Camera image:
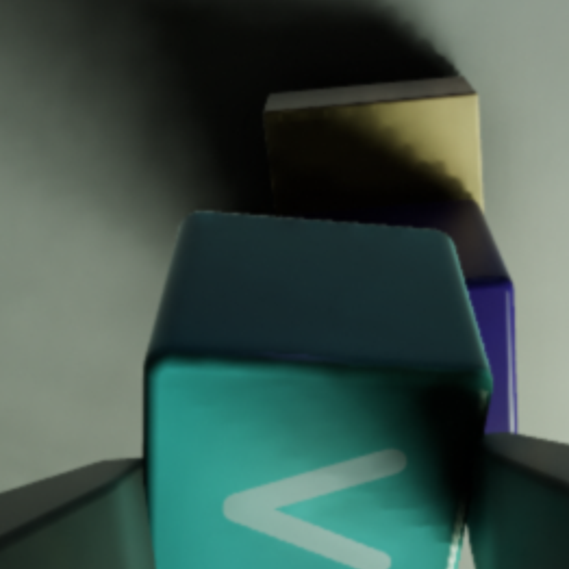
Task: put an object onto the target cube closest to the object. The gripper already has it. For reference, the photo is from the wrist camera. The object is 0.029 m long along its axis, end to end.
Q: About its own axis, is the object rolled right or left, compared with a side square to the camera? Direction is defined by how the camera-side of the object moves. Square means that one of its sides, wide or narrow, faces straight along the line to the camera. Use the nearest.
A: right
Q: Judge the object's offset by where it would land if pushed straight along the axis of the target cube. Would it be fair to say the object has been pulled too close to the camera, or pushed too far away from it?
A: pulled
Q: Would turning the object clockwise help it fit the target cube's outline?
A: No.
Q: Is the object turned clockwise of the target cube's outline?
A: Yes.
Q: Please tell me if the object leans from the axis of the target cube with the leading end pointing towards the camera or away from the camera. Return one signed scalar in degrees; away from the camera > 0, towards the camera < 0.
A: -4
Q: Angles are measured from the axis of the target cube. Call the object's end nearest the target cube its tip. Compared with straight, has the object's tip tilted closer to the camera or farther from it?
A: Closer to the camera.
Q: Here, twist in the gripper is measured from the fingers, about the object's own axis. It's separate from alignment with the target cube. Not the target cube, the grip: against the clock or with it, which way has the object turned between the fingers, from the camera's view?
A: with
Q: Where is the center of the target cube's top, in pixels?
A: (396,400)
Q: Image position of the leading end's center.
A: (309,333)
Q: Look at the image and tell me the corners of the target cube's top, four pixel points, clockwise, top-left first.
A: (257,300), (515,276), (521,490), (287,514)
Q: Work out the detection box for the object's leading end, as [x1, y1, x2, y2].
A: [174, 204, 455, 444]
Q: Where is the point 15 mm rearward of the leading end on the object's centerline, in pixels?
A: (309,409)
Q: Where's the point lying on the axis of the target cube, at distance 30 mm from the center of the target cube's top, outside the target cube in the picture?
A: (417,562)
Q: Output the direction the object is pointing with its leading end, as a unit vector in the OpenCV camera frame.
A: [-0.09, -0.47, 0.88]
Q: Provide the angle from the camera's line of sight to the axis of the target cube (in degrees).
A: 30
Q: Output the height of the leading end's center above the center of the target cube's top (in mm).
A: 1.9
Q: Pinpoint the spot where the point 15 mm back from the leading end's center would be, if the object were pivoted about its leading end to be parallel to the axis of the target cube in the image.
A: (307,400)
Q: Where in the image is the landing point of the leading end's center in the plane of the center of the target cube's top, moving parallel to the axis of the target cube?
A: (309,326)
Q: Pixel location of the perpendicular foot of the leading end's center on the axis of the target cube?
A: (397,408)
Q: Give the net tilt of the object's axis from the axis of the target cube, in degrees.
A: 4
